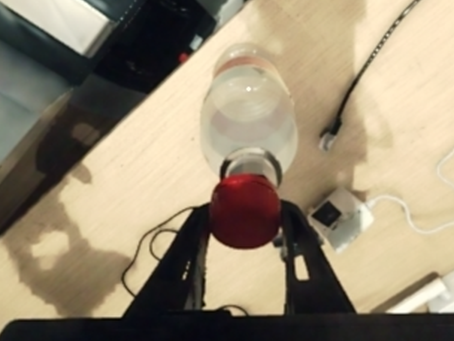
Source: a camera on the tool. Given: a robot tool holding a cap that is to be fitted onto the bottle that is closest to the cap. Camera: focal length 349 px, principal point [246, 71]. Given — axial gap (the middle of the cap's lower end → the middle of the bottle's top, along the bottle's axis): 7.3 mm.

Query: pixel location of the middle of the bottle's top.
[251, 195]

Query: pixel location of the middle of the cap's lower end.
[244, 197]

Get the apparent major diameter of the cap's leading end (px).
68

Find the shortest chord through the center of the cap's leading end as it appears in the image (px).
45

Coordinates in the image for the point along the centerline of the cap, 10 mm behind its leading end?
[244, 217]

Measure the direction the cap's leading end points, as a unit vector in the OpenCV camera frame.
[-0.01, -0.52, 0.85]

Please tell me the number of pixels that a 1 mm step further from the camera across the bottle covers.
1.8

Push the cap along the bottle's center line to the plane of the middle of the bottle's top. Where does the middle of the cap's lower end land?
[244, 187]

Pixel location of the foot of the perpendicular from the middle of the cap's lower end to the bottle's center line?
[252, 206]

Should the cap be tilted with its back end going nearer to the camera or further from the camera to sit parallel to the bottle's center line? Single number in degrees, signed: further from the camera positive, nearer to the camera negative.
-13

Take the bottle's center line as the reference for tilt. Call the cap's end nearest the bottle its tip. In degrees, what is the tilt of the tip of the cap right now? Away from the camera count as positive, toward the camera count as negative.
-13°

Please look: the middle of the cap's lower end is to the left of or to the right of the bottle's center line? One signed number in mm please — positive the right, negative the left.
-3.3

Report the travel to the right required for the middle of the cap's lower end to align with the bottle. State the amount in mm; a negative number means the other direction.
3.3

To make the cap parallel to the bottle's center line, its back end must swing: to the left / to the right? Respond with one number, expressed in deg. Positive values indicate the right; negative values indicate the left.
1

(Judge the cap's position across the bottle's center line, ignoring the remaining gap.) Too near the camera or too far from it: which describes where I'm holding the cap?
Too near the camera.

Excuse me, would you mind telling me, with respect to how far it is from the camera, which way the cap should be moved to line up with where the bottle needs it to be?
Farther from the camera
